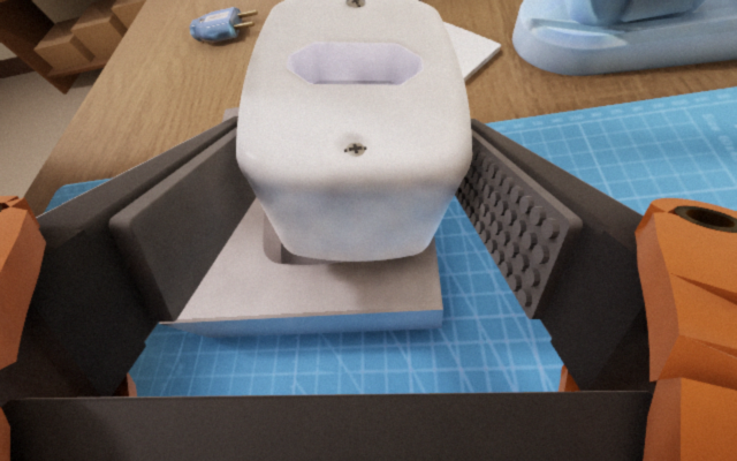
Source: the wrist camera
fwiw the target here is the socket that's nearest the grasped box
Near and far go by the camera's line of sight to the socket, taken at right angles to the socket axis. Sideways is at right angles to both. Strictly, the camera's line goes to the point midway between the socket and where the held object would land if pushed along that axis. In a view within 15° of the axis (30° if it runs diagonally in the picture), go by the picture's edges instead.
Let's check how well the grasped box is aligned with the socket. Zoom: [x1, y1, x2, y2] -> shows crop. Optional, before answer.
[210, 10, 570, 370]
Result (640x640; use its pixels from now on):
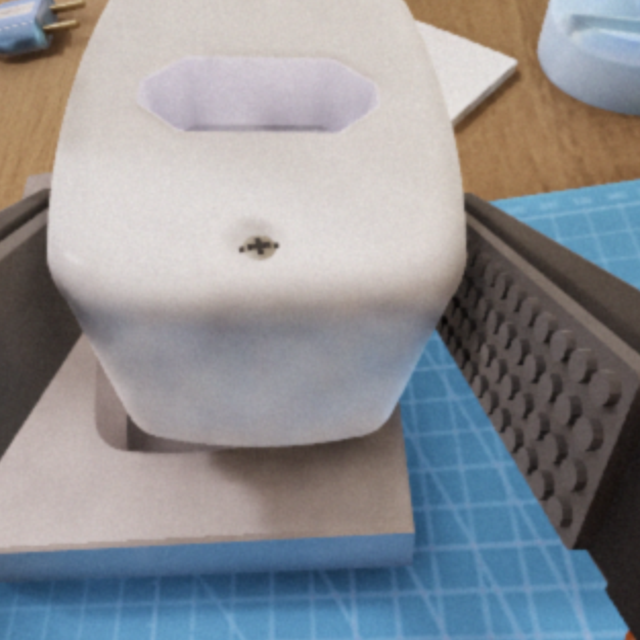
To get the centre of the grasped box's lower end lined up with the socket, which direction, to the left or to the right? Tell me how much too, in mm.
11.5 mm left
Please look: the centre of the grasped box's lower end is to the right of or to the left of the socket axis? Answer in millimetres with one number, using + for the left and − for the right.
-11.5
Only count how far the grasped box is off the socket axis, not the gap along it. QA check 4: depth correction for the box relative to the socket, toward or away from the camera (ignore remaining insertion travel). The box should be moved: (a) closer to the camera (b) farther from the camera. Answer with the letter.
b
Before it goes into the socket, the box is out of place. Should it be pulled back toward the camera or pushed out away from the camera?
Pushed out
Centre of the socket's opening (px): (215, 303)
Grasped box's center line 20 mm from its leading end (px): (260, 224)
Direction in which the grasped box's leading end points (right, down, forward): [-0.03, 0.49, 0.87]
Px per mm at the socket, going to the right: 3.9
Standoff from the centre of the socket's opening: 11.0 mm
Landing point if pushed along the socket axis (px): (270, 317)
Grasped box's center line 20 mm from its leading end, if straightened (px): (239, 226)
